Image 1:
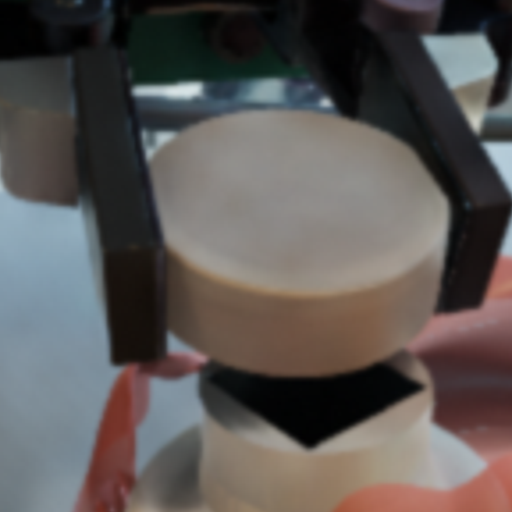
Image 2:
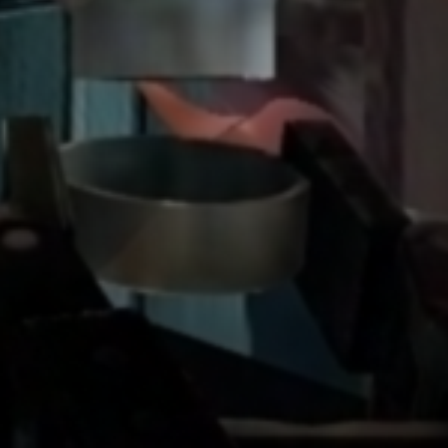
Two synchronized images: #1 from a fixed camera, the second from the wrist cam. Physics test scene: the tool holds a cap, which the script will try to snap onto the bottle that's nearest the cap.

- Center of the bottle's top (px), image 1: (315, 383)
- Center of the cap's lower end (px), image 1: (290, 270)
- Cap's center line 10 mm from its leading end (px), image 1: (293, 207)
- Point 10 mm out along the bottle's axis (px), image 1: (314, 316)
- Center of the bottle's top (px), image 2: (171, 78)
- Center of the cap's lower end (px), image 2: (173, 166)
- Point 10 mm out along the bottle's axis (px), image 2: (172, 142)
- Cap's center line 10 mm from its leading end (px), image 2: (170, 230)
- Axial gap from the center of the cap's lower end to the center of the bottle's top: 13.3 mm
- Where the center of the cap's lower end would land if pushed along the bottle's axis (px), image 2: (173, 77)
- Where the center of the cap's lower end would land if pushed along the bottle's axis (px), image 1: (291, 357)
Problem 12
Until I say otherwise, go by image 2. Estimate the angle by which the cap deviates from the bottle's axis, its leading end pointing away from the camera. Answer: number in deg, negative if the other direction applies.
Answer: -12
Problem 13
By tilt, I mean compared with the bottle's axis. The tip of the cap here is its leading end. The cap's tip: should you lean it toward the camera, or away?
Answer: away
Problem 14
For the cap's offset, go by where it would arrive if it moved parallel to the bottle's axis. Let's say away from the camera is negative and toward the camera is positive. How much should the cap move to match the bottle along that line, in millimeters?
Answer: -7.1 mm
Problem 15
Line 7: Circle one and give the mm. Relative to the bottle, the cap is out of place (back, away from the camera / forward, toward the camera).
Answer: Forward, toward the camera, 7.1 mm
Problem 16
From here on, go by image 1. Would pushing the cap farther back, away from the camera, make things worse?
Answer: Yes
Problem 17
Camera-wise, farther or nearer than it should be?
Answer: Farther
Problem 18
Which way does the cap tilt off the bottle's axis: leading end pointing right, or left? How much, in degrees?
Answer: 3° left
